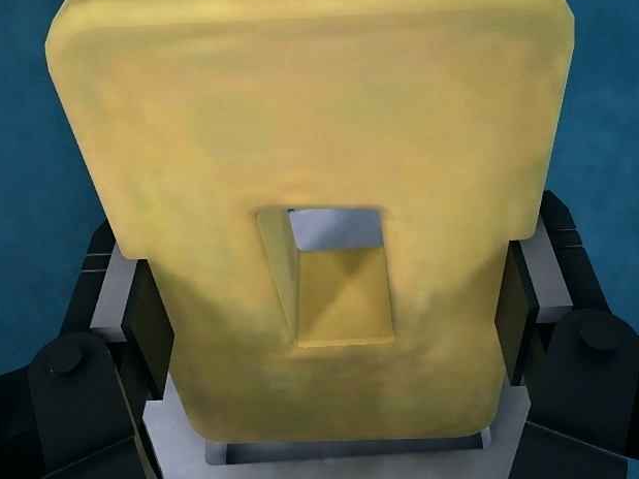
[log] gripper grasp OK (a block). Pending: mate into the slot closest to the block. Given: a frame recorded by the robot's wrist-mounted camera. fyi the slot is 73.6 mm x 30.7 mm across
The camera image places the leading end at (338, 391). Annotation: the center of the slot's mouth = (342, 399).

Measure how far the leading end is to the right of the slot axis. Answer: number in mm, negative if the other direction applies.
-0.3
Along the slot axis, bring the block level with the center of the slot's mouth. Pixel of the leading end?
(340, 399)
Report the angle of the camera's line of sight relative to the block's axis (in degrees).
32
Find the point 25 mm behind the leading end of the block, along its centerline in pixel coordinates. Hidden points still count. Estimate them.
(335, 333)
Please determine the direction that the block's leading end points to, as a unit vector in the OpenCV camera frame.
[0.05, 0.71, 0.70]
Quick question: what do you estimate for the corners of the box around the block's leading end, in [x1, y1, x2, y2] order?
[212, 342, 469, 446]
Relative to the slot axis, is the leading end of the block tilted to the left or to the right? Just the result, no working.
left
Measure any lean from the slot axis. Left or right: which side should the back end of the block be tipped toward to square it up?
Left
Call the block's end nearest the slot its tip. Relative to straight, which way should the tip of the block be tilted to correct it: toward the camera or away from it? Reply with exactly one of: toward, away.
away
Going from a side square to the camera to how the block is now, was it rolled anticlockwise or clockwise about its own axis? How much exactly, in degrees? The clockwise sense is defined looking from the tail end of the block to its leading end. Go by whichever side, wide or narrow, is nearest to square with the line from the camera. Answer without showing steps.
1° clockwise
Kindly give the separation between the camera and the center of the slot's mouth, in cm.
18.2 cm
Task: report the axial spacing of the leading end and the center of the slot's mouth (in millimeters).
5.6
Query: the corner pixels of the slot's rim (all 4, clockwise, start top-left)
(212, 357), (472, 335), (492, 448), (203, 466)
